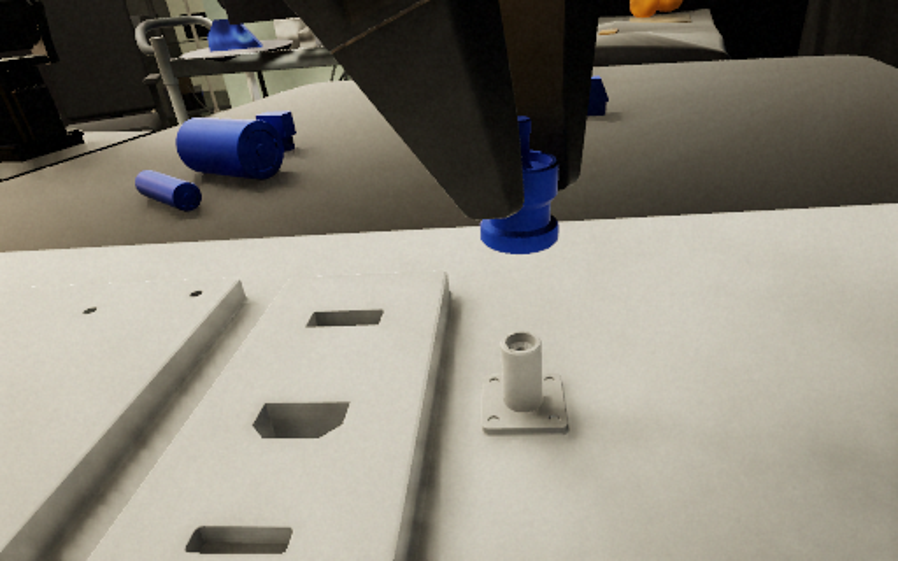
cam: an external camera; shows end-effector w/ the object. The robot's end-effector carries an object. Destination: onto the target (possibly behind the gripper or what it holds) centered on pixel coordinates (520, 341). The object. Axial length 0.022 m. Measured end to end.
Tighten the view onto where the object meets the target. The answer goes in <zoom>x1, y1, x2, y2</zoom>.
<zoom>370, 20, 730, 380</zoom>
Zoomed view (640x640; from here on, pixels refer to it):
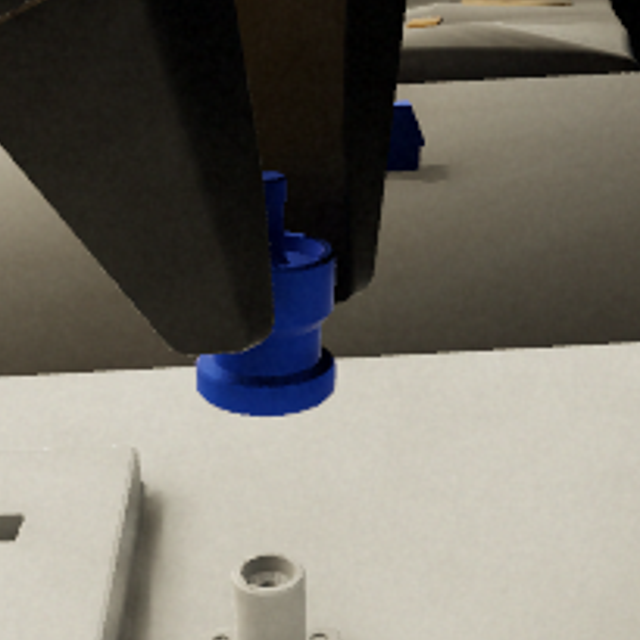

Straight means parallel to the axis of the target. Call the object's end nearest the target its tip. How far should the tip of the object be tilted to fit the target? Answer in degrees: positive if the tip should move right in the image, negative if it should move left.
+2°

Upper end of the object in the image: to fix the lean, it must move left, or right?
left
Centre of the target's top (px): (268, 571)
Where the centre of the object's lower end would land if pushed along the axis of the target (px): (271, 558)

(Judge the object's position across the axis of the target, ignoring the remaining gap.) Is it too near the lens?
No

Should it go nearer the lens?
Yes
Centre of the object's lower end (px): (265, 388)
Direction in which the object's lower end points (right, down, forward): [0.05, 0.88, 0.48]

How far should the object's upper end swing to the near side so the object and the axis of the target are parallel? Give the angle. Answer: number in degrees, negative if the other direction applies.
0
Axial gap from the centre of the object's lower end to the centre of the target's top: 21.7 mm
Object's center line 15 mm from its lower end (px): (266, 249)
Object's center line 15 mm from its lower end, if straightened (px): (260, 249)
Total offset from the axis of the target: 2.6 mm
